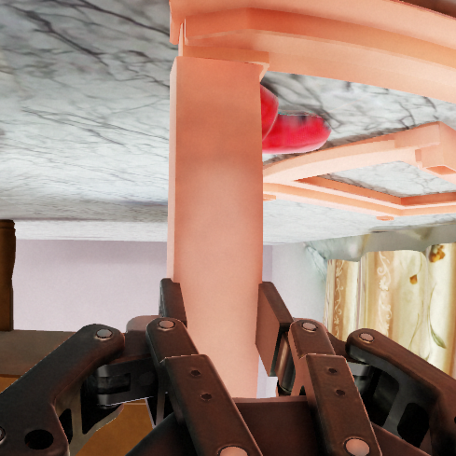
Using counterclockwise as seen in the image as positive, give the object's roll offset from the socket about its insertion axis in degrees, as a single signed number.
-5
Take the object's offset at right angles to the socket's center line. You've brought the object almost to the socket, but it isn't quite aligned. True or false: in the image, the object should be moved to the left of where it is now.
False
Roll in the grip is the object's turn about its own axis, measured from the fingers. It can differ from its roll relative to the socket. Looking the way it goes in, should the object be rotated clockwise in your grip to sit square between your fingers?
No
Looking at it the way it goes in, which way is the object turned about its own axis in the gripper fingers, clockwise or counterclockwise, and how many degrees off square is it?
3° clockwise
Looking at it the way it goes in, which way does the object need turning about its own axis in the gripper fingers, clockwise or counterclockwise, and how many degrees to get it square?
3° counterclockwise
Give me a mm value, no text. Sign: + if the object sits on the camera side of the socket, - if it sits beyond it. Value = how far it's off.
14.2
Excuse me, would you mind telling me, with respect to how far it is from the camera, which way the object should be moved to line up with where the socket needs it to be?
Farther from the camera
